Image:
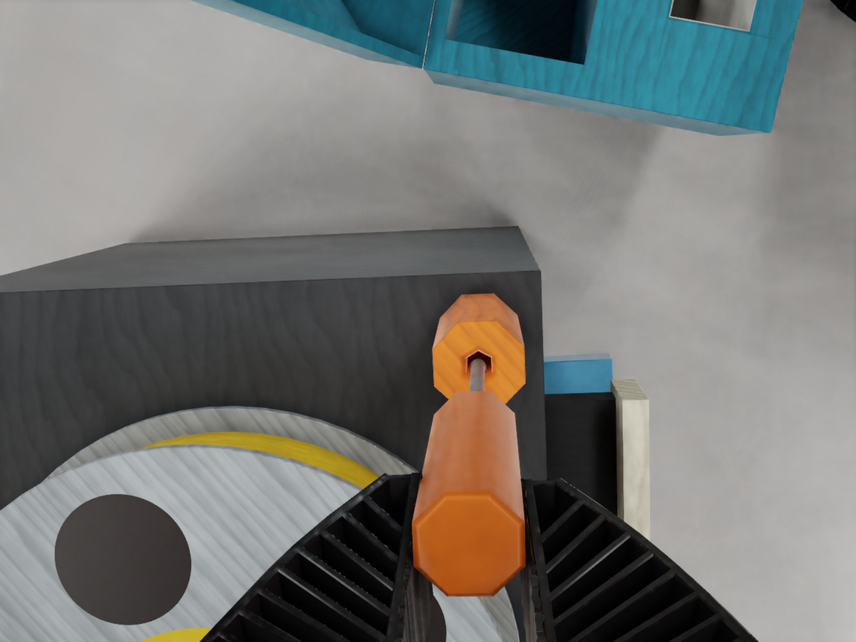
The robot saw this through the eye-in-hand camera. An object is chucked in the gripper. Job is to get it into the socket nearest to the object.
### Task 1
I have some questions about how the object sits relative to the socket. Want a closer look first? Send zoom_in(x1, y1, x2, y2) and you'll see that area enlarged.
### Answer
zoom_in(420, 290, 540, 410)
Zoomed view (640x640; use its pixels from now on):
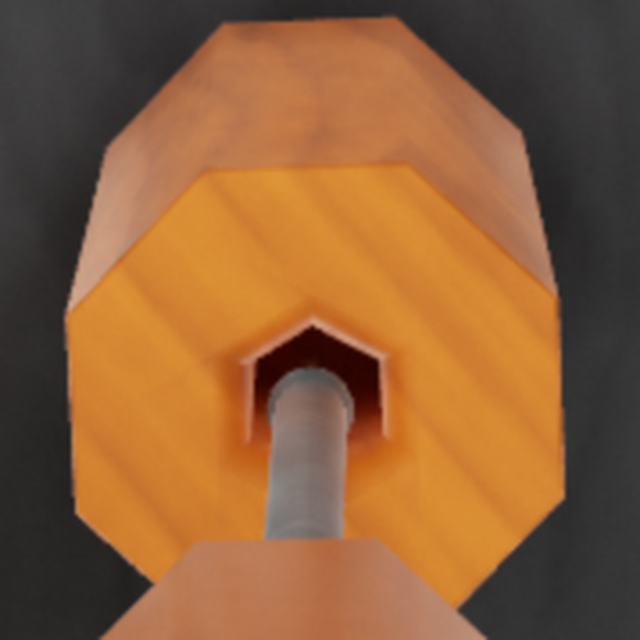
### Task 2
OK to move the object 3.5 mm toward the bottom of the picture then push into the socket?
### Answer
Yes. It's already straight, so go ahead.
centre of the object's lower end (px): (310, 400)
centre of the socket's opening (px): (315, 406)
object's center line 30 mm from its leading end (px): (300, 592)
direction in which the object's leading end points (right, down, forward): [0.06, -0.19, 0.98]
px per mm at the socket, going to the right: 22.4
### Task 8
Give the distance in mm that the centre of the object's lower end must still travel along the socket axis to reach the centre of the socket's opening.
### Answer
Hard to tell from nearly end-on: roughly 0 to 20 mm. A look from the side would help.
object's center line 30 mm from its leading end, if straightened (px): (308, 583)
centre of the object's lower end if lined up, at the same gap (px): (314, 483)
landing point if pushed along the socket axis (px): (311, 329)
